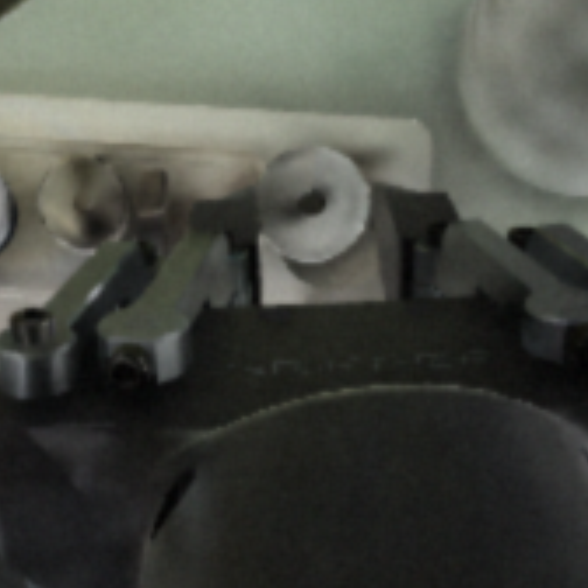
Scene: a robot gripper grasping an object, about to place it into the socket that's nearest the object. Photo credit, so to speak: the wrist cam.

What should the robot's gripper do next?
Tilt the object's tail end 6 deg up in the image, pivoting on its bottom. Shift the object 5.6 mm right and 5.5 mm down in the image. Then slide it straight in.
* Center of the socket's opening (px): [333, 231]
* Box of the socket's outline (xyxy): [274, 173, 392, 289]
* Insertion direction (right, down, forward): [0.02, 0.32, 0.95]
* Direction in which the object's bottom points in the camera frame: [0.01, 0.23, 0.97]
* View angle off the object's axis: 6 deg

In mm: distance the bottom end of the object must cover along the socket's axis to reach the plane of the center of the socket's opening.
Hard to tell from nearly end-on: roughly 0 to 21 mm. A side view would help.
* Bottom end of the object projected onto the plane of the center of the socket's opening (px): [309, 208]
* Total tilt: 6 deg
